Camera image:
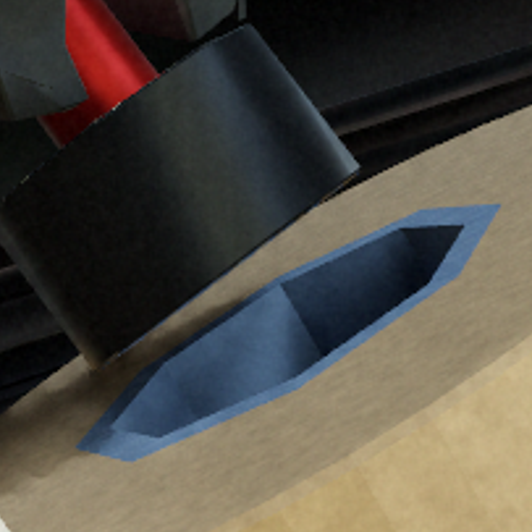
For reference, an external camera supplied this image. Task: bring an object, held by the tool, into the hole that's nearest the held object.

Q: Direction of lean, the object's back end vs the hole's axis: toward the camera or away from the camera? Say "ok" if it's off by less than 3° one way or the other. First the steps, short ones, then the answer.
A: If it were straight, the object would be seen about 80° from end-on
It's seen about 90° from end-on
Its back end leans 90 - 80 = 10° away from the camera, so its leading end points toward the camera
Answer: away
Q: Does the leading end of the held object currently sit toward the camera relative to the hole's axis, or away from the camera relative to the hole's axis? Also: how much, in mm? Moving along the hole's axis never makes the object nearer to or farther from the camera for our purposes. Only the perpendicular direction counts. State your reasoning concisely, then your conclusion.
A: Leading end at (228, 272), hole at (287, 326)
Gap along the axis ≈ 4.3 mm
Pushed straight in, it lands at (257, 320)
Its miss has a component of 20.6 px away from the camera
Scale that way ≈ 2.78 px/mm
Offset = 20.6 / 2.78 = 7.4 mm
Answer: 7.4 mm away
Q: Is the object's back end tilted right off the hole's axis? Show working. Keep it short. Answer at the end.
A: Leading end at (228, 272)
10 mm back along its center line: (150, 168)
If it were straight, that would be at (163, 160)
The difference has a component of 14.7 px left
At about 12.97 px/mm, that's 14.7 / 12.97 = 1.1 mm
Its back end leans asin(1.1 / 10) = 6° that way, so its leading end points right
Answer: no
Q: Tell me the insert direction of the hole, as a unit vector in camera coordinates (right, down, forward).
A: [0.50, 0.86, 0.04]
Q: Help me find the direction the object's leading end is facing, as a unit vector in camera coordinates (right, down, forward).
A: [0.60, 0.79, -0.14]
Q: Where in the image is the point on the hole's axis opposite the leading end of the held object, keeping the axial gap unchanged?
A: (257, 276)
